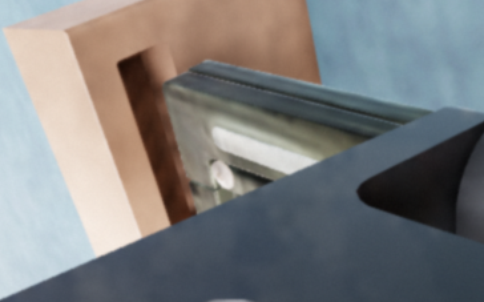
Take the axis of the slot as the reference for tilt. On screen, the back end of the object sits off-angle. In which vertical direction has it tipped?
Down
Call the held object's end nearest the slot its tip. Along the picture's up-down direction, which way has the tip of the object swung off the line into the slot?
Upward
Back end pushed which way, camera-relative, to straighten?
Away from the camera.
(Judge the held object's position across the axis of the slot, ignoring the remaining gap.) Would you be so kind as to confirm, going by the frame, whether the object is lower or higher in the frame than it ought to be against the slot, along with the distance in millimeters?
Lower, 1.6 mm
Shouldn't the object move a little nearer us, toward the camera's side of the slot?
Yes
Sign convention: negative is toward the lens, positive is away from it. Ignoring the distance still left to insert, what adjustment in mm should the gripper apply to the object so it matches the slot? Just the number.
-7.8
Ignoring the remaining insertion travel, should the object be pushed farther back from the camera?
No.
